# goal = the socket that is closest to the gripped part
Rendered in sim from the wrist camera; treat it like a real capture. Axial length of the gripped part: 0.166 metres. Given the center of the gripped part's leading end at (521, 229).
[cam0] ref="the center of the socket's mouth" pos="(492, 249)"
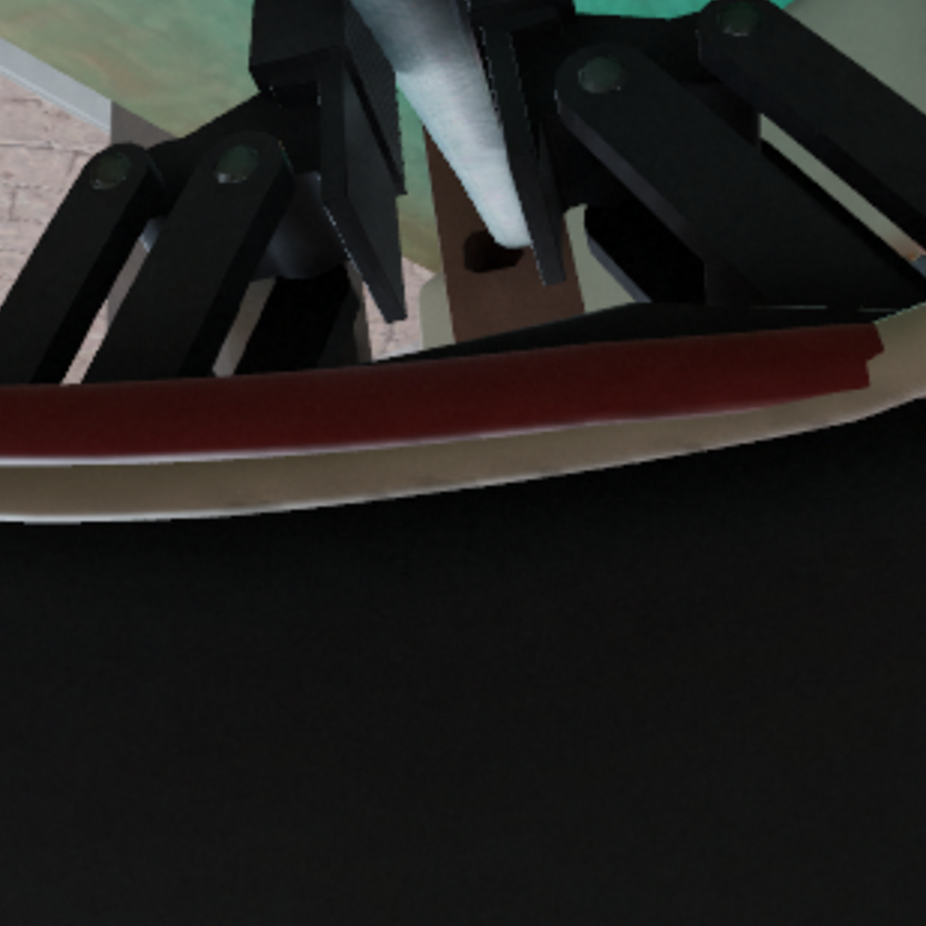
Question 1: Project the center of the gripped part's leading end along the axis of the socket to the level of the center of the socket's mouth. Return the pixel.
(524, 237)

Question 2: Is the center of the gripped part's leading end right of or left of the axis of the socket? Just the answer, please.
right

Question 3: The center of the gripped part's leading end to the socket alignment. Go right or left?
left

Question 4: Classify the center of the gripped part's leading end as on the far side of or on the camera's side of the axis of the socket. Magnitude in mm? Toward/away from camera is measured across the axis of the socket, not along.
0 mm

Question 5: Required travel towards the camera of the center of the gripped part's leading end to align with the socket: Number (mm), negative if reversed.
0

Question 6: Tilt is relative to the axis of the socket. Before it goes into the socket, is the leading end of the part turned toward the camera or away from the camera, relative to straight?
away

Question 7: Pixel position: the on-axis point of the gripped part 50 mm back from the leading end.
(491, 162)

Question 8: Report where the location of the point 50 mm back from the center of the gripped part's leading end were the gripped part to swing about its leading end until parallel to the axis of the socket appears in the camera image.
(478, 84)

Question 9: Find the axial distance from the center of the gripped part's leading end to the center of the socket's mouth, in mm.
4 mm

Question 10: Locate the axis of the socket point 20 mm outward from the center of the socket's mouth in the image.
(474, 202)
